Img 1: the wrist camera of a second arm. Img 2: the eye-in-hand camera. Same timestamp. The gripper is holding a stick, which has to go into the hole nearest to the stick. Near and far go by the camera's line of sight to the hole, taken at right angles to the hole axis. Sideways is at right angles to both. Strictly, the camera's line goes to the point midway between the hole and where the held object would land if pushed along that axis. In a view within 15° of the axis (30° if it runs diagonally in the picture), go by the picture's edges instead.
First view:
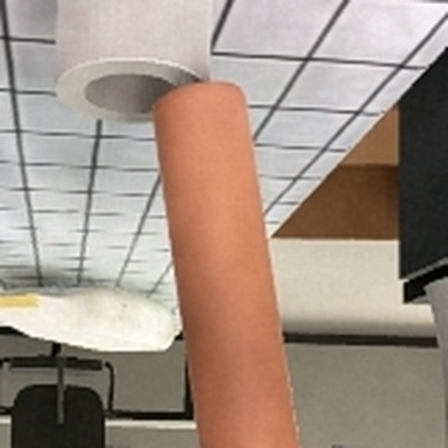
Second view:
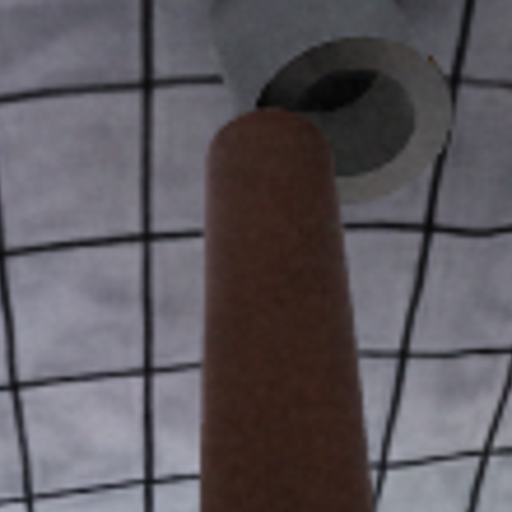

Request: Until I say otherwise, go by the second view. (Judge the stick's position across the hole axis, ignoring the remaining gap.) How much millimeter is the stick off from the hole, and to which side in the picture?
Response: 18.5 mm to the left
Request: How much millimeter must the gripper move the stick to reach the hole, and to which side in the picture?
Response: 18.5 mm to the right
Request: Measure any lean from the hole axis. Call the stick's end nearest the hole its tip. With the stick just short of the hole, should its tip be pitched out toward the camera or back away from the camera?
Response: Out toward the camera
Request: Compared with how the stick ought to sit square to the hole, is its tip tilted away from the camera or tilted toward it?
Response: Away from the camera
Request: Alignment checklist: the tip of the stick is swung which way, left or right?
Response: right
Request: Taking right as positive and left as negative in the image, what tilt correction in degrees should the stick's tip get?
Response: -9°
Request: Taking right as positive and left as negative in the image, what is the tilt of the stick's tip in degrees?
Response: 9°
